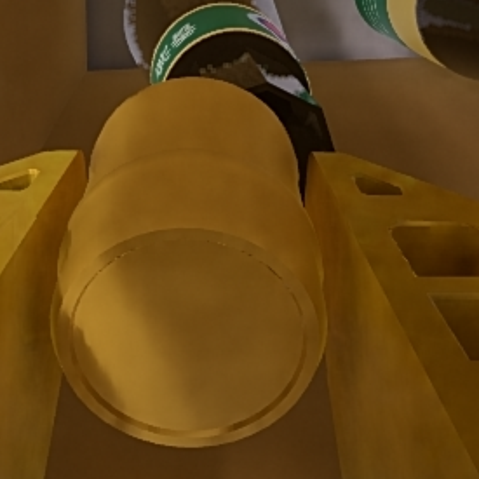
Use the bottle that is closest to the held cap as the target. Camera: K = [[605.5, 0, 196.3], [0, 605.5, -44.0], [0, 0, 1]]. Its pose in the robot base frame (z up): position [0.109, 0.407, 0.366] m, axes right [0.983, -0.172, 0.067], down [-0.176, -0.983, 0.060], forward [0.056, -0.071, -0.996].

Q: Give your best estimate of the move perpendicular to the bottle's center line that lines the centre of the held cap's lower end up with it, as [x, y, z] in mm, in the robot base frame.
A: [11.5, -2.6, 0.0]
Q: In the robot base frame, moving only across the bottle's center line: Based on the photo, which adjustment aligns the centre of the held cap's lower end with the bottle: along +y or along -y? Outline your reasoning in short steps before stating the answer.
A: Move right ≈ 11.1 mm, along [0.99, 0.11, 0.00]
Move farther from the camera ≈ 3.8 mm, along [0.11, -0.99, 0.00]
y: 11.1 × 0.11 + 3.8 × -0.99 = -2.5 mm
So: -y
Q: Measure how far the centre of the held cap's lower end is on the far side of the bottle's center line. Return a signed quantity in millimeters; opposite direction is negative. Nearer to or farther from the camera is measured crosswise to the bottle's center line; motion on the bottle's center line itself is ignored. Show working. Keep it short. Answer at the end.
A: Leading end at (193, 170), bottle at (259, 162)
Gap along the axis ≈ 4.0 mm
Pushed straight on, it lands at (192, 161)
Its miss has a component of 21.2 px closer to the camera
Scale that way ≈ 5.58 px/mm
Offset = 21.2 / 5.58 = 3.8 mm
So: -3.8
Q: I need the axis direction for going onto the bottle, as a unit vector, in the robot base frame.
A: [0.00, 0.00, -1.00]
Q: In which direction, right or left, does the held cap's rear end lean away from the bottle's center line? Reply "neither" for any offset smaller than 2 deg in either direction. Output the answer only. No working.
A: left
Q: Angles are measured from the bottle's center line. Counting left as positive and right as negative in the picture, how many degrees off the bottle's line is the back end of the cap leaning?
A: 7°
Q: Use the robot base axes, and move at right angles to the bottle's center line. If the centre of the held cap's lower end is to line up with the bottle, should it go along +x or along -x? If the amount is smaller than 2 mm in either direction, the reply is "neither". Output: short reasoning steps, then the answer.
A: Move right ≈ 11.1 mm, along [0.99, 0.11, 0.00]
Move farther from the camera ≈ 3.8 mm, along [0.11, -0.99, 0.00]
x: 11.1 × 0.99 + 3.8 × 0.11 = 11.4 mm
So: +x
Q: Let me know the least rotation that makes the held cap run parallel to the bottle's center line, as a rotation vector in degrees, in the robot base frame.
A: [-9, 6, 0]
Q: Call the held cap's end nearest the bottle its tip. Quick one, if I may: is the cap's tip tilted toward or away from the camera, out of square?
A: Toward
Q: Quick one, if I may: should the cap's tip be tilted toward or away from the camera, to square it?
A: Away
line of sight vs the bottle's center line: 24 deg
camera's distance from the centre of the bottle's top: 11.2 cm
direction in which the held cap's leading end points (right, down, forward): [0.02, -0.23, 0.97]
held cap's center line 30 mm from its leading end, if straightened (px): (209, 276)
